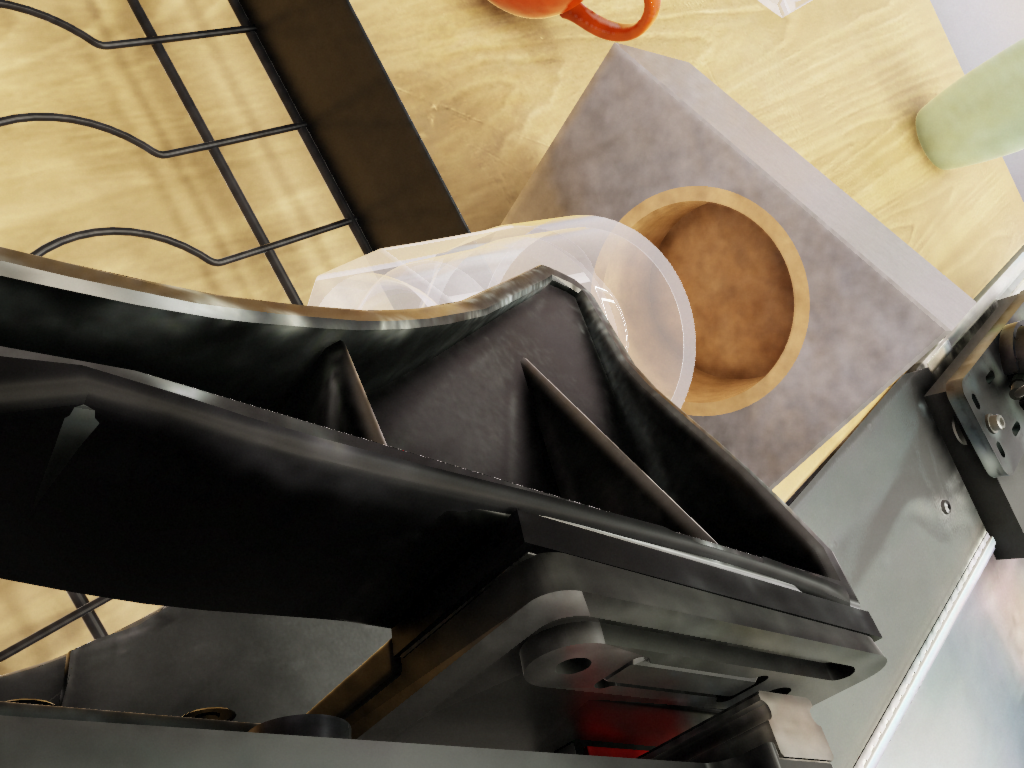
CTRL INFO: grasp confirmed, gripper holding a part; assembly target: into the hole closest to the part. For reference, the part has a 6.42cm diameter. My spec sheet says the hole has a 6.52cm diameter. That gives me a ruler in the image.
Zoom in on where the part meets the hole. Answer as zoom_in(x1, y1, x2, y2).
zoom_in(420, 80, 990, 650)
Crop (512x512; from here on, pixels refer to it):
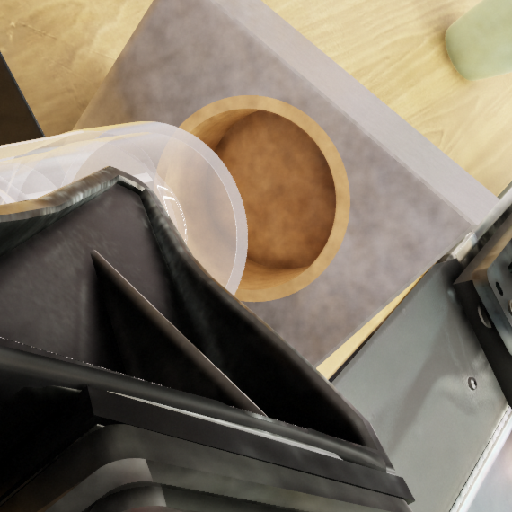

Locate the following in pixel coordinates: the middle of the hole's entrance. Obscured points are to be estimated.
[243, 201]

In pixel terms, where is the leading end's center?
[142, 235]

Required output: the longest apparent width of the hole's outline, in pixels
182 px

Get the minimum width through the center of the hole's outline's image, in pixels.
170 px

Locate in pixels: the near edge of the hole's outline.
[331, 172]

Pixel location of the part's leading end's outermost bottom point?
[173, 343]

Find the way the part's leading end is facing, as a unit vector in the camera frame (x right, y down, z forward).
[0.58, -0.13, 0.80]

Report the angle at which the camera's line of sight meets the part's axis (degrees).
32°

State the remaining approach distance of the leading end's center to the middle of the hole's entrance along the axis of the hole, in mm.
66.4 mm

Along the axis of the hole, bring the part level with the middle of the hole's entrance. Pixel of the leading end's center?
[236, 204]

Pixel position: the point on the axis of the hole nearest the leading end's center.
[150, 232]

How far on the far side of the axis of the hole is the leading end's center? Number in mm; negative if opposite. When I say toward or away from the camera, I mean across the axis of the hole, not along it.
2.8

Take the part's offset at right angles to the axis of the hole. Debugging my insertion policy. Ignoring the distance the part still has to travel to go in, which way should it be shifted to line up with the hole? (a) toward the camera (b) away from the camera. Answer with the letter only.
a

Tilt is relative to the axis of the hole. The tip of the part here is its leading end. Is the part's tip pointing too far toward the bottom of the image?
Yes

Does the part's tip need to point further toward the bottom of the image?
No
